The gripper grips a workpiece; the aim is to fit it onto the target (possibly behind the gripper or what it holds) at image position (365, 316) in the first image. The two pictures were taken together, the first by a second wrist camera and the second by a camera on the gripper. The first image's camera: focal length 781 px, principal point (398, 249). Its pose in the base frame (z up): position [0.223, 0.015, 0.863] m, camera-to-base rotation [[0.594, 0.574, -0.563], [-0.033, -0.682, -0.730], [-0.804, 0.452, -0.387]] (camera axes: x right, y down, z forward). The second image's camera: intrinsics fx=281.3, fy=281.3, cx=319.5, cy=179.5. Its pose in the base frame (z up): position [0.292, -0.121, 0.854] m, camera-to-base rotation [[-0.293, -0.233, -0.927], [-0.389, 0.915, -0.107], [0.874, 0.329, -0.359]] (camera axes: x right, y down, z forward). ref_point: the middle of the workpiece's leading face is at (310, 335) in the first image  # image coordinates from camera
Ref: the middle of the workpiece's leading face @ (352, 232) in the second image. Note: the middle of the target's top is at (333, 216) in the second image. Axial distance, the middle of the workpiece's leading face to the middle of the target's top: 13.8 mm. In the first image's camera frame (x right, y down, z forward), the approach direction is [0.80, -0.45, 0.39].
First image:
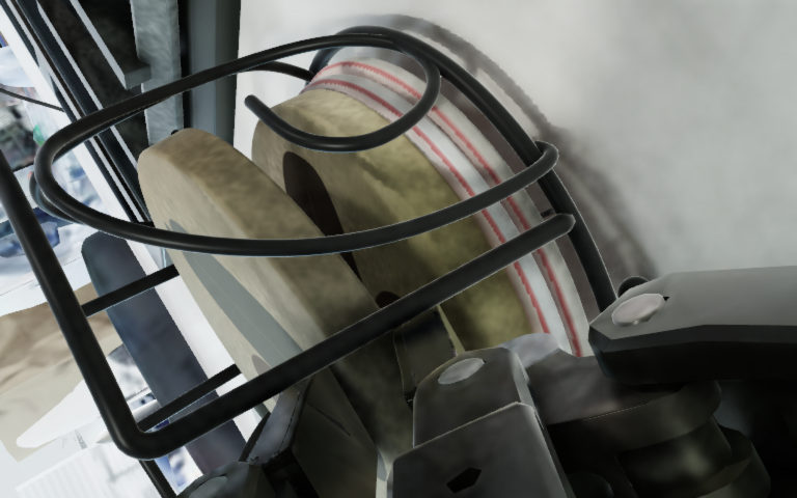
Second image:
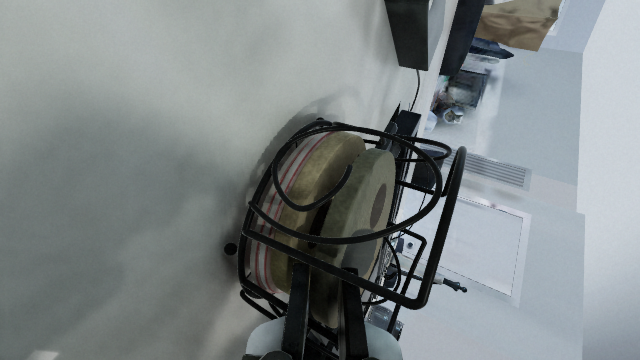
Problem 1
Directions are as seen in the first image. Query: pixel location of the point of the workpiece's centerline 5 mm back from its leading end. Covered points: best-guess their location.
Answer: (291, 349)
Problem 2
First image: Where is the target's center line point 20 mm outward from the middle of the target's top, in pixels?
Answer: (287, 361)
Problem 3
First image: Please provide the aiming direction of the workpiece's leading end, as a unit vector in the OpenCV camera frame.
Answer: [0.76, -0.53, 0.37]
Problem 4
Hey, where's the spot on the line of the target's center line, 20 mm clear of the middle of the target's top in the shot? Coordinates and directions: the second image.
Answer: (365, 229)
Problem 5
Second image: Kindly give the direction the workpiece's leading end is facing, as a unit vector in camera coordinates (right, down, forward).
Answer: [-0.88, -0.25, 0.41]
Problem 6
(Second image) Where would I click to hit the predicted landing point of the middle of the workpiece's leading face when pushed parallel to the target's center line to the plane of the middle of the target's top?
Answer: (331, 223)
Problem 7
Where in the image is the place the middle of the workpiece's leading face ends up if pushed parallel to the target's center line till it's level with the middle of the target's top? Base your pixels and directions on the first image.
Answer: (363, 304)
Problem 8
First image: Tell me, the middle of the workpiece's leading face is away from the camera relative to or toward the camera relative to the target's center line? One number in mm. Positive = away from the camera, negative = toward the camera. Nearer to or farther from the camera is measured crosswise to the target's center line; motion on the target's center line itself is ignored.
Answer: -3.4
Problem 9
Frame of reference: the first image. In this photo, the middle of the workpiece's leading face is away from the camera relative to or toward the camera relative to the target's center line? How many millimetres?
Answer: Toward, 3.4 mm
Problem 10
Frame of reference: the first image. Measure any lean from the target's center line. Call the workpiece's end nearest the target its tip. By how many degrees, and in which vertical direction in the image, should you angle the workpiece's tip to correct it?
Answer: 5° down
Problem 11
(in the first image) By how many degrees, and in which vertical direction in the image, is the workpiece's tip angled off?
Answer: 5° up
